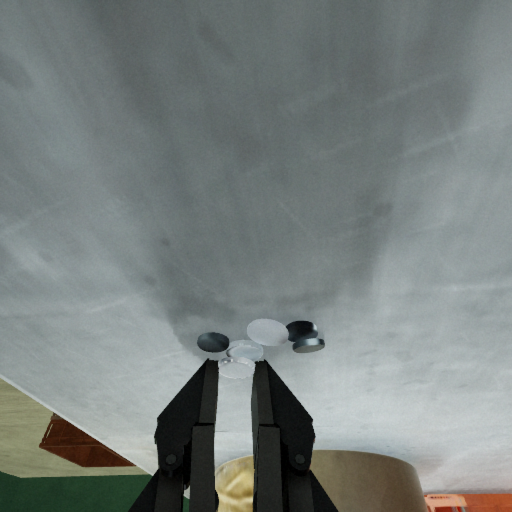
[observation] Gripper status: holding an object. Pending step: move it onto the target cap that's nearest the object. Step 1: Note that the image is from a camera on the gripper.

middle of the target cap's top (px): (244, 354)
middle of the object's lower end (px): (236, 365)
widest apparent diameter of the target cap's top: 38 px
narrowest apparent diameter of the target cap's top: 18 px
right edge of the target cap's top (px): (263, 355)
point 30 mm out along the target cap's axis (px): (241, 417)
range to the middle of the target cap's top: 17.3 cm
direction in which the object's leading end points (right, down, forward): [0.03, -0.71, 0.70]
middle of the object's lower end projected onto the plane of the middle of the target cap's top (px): (237, 355)
